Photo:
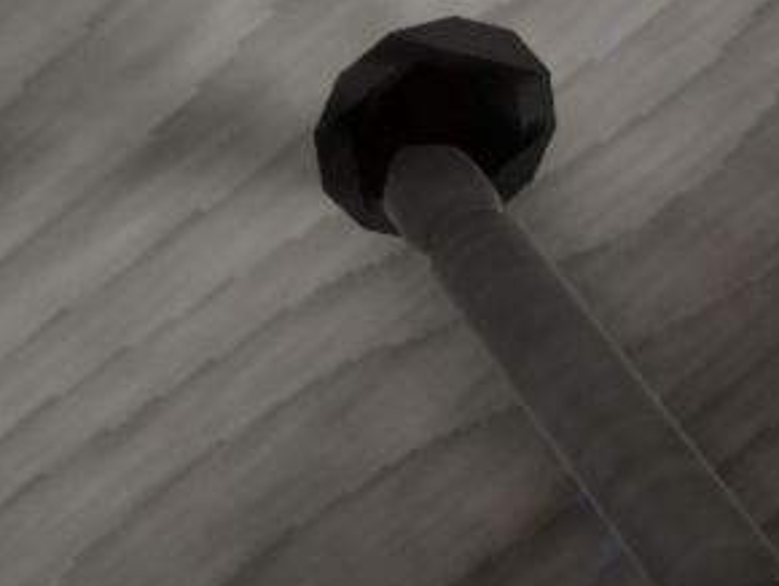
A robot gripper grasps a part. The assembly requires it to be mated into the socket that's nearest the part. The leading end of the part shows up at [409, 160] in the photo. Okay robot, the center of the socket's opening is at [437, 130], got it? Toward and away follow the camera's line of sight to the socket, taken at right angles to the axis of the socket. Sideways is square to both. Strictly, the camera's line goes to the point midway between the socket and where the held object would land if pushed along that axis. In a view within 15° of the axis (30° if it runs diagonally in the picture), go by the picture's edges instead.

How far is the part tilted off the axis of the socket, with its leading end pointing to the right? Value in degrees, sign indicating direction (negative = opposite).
-1

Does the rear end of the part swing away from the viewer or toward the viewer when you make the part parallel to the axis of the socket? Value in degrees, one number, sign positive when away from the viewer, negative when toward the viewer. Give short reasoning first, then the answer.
Leading end at [409, 160]
20 mm back along its center line: [601, 418]
If it were straight, that would be at [595, 424]
The difference has a component of 1.2 px toward the viewer
At about 21.33 px/mm, that's 1.2 / 21.33 = 0.1 mm
Its rear end leans asin(0.1 / 20) = 0° that way
Answer: 0

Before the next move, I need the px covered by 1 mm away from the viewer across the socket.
20.5

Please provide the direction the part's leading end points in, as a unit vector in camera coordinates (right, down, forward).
[-0.50, -0.49, 0.71]

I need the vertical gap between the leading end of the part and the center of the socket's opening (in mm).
1.0 mm

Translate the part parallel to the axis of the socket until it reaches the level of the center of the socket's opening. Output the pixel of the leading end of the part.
[401, 148]
